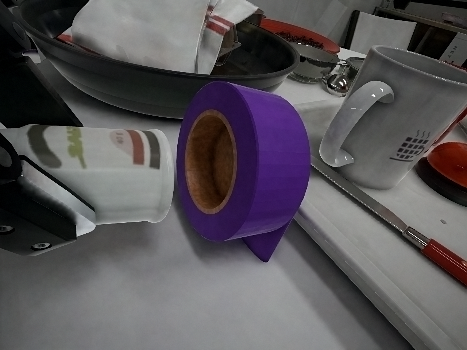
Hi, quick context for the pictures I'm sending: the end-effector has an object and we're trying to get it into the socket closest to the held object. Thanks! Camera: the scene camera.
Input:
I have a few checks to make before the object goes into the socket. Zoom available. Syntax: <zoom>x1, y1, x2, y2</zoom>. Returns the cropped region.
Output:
<zoom>20, 30, 290, 300</zoom>
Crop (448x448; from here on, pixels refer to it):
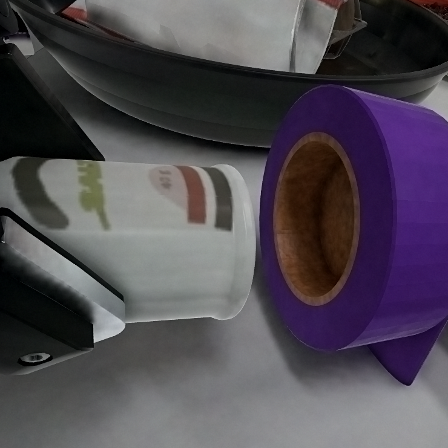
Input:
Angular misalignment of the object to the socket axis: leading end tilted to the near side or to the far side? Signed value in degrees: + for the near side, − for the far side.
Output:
-1
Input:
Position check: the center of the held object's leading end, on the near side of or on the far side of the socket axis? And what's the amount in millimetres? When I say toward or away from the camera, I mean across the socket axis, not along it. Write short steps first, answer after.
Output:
Leading end at (226, 241), socket at (309, 219)
Gap along the axis ≈ 23.4 mm
Pushed straight in, it lands at (298, 240)
Its miss has a component of 11.2 px to the far side
Scale that way ≈ 1.51 px/mm
Offset = 11.2 / 1.51 = 7.4 mm
=> Far side, 7.4 mm
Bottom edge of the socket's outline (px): (309, 296)
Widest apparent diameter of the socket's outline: 157 px
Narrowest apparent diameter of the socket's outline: 78 px
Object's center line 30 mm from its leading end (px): (108, 242)
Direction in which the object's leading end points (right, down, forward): [0.80, -0.01, 0.60]
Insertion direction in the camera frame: [0.81, -0.01, 0.58]
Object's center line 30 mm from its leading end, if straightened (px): (107, 243)
